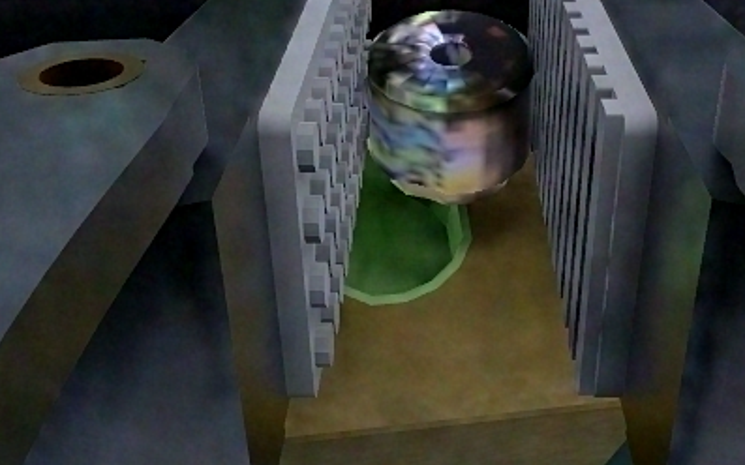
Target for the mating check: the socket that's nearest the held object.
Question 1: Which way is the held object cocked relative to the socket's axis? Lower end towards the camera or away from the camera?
towards
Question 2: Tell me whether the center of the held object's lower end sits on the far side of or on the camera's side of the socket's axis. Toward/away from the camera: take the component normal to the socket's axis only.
far side
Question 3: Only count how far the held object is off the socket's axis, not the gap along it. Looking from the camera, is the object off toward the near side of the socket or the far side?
Far side
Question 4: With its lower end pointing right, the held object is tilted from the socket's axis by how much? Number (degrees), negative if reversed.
6
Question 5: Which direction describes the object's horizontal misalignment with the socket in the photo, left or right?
Right
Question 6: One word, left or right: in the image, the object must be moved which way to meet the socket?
left
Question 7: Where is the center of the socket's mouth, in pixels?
[377, 218]
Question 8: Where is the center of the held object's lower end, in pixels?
[449, 170]
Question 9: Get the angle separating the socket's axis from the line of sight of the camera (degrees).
30°
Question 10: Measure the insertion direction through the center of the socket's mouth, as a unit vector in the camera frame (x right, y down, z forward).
[-0.07, 0.47, 0.88]
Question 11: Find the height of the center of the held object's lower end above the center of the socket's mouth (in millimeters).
4 mm
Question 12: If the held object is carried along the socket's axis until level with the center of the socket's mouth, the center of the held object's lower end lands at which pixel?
[446, 188]
